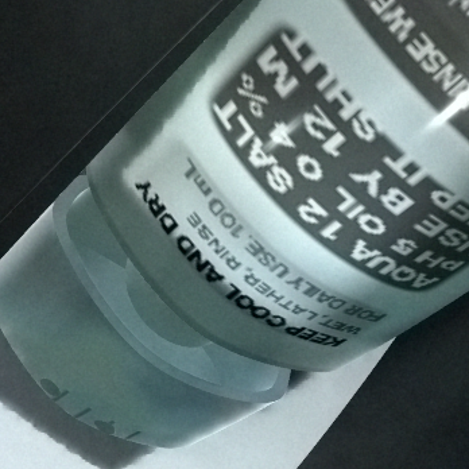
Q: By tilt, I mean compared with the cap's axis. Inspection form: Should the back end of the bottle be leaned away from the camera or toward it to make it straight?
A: The back end should be leaned 6.2° away from the camera.

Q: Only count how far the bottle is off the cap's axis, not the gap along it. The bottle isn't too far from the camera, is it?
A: No, it isn't.
